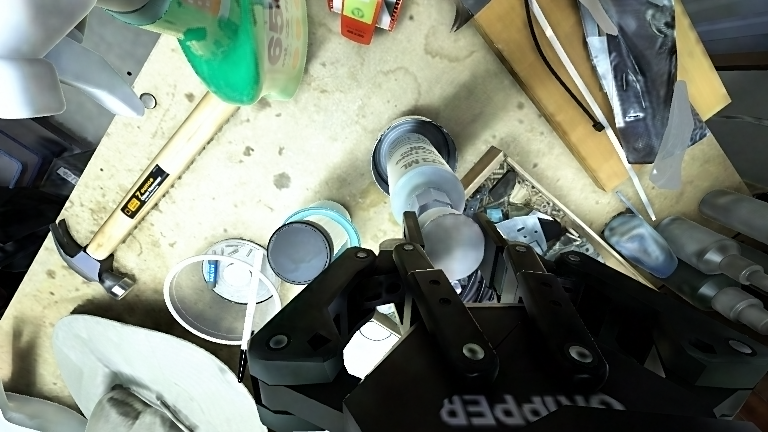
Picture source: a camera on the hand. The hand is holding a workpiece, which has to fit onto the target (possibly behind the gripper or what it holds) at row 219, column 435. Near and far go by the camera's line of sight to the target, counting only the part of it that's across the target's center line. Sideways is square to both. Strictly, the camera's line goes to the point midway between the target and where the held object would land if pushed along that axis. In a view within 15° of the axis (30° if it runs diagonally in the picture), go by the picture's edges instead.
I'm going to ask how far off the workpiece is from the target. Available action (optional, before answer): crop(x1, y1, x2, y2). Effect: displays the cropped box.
crop(370, 160, 500, 290)
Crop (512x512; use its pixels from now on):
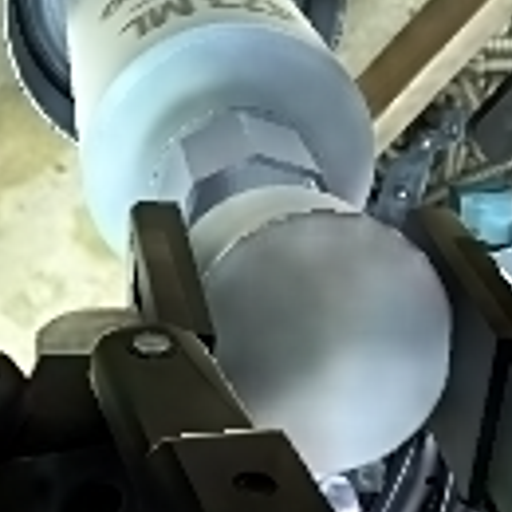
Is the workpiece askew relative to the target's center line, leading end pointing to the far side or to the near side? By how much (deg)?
far side, 14°
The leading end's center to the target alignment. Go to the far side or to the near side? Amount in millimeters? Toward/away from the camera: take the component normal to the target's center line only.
0.0 mm
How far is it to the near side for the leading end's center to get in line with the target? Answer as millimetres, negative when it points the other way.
0.0
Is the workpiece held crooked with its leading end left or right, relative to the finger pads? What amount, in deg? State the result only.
0°
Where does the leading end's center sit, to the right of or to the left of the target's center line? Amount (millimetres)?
left, 0.5 mm
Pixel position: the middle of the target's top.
(257, 236)
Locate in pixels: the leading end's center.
(279, 301)
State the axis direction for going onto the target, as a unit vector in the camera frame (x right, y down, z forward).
[-0.02, -0.40, 0.92]
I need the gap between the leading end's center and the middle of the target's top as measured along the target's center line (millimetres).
21.4 mm
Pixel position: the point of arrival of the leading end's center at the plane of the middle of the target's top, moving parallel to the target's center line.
(254, 237)
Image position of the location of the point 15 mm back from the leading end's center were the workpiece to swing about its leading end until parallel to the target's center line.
(300, 354)
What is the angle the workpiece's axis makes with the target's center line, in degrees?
15°
